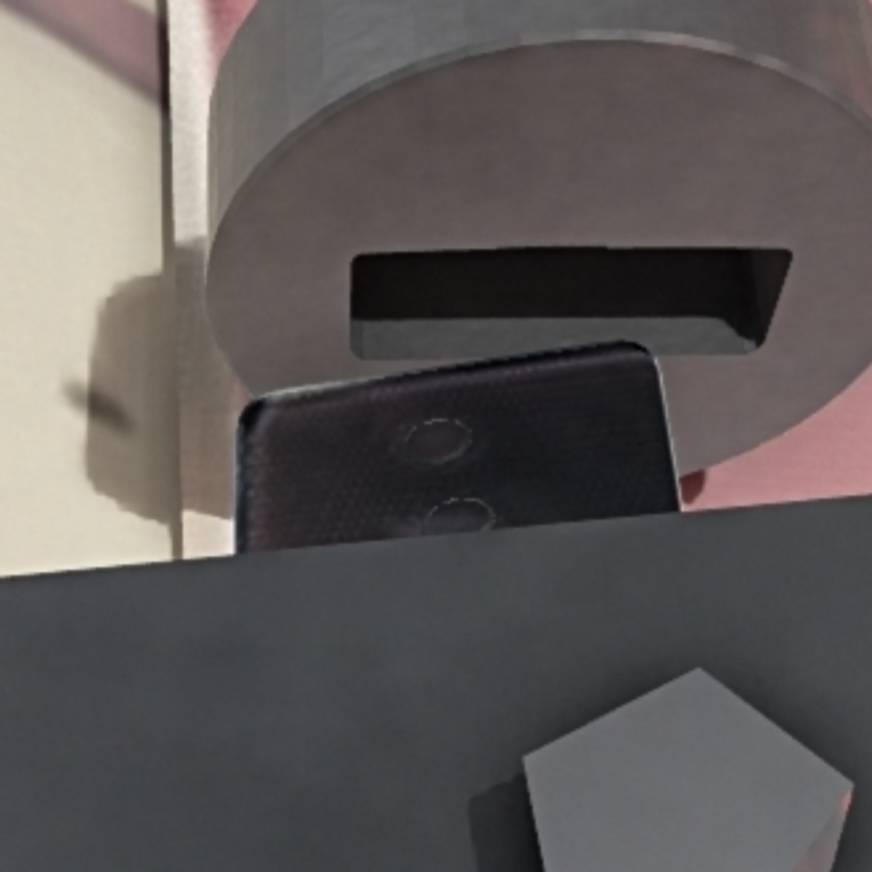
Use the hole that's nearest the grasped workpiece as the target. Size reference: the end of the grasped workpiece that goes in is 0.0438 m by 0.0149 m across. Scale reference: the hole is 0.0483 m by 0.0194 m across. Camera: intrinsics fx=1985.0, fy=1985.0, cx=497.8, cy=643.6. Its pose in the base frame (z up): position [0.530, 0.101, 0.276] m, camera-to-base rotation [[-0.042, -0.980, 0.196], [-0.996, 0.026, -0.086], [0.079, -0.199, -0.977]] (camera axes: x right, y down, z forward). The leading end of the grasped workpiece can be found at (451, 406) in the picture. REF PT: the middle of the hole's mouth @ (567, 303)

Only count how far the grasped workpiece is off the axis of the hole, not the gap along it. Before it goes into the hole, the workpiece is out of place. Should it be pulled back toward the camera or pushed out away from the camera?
Pushed out
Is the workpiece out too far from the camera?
No
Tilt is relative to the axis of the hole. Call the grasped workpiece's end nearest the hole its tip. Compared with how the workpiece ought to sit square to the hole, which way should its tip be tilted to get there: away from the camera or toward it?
Toward it
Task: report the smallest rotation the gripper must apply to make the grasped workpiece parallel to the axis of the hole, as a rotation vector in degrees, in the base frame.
[0, -6, 0]
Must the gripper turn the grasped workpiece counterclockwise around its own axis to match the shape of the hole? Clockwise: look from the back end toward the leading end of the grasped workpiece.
no
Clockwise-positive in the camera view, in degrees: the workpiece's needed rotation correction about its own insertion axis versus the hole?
11.1°
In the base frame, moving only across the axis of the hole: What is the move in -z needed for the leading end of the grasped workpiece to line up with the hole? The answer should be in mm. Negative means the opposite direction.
4
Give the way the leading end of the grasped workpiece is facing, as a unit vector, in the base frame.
[0.91, 0.00, -0.41]
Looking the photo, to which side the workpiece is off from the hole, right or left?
Left
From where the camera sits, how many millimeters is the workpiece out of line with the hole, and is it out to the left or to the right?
13 mm, to the left
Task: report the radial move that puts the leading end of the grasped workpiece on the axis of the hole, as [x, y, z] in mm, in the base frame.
[-1.3, -13.9, -4.0]
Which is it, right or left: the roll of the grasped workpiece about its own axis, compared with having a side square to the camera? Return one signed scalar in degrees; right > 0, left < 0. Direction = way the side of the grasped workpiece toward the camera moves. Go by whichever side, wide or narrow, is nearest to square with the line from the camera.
-6.4
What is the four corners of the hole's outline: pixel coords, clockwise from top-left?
(349, 248), (797, 243), (765, 354), (350, 360)
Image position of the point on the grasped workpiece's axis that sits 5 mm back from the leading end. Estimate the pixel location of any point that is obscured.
(454, 442)
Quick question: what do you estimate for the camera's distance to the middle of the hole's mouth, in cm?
22.4 cm
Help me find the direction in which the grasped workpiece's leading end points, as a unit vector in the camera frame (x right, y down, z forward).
[-0.07, -0.81, 0.58]
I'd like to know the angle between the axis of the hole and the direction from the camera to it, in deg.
51.5
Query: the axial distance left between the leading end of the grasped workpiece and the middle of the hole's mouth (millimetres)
17
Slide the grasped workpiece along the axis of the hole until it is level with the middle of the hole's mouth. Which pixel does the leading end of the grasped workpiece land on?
(443, 280)
